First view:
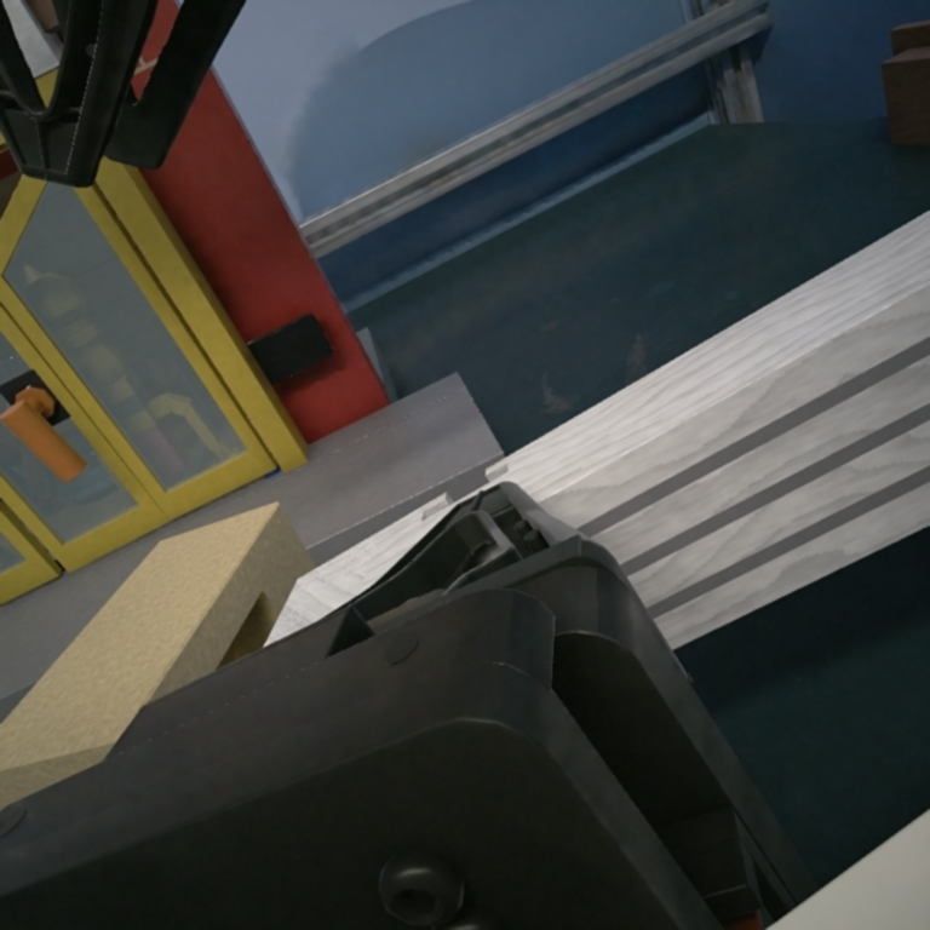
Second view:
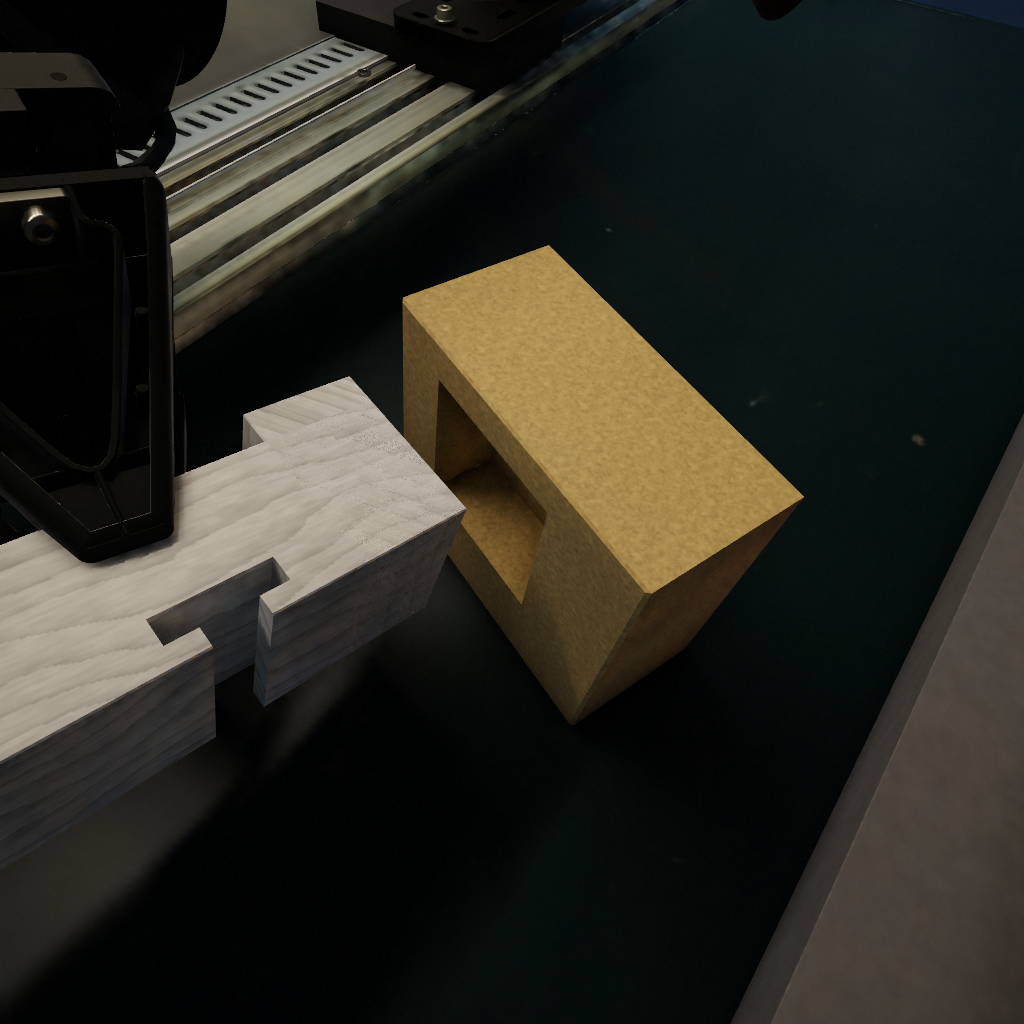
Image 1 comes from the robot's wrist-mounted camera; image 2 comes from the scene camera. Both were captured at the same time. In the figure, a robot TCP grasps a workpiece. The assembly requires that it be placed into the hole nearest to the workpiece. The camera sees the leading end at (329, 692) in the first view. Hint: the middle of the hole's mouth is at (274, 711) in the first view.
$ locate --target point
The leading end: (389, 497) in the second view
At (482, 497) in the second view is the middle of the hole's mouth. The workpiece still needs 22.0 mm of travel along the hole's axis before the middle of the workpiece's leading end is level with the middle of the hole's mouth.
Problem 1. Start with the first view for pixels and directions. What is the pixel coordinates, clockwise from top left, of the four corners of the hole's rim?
(262, 590), (338, 709), (288, 847), (189, 713)

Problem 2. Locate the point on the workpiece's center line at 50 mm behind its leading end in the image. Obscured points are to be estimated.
(514, 593)

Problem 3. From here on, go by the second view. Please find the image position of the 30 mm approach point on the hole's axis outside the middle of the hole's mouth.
(375, 551)

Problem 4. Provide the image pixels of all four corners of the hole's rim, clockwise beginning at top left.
(438, 379), (547, 513), (521, 604), (433, 486)

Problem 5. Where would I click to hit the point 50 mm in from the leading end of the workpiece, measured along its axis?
(184, 599)

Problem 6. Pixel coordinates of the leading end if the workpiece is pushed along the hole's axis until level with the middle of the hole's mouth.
(468, 460)

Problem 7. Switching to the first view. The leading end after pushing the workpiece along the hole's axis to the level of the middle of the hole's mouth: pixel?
(249, 712)

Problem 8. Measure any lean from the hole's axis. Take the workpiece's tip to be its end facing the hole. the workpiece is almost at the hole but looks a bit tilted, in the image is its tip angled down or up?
its tip is angled down.

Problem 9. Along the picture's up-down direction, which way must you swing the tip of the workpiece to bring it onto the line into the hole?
Upward

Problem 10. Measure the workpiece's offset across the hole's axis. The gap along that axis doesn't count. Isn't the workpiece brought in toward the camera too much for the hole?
Yes

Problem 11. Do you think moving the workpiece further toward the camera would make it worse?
Yes

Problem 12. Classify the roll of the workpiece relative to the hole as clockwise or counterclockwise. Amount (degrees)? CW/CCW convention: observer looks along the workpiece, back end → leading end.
Clockwise, 3.6°

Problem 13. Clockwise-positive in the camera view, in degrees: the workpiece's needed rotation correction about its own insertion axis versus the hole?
-3.6°

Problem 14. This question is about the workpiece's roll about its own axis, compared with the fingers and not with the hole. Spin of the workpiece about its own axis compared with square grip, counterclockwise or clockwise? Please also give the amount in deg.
Clockwise, 0.8°

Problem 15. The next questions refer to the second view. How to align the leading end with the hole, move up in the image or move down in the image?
Down

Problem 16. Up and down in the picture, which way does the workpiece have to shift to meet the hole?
Down

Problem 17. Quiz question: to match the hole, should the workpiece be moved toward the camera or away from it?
Away from it

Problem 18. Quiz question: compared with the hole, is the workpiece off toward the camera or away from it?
Toward it
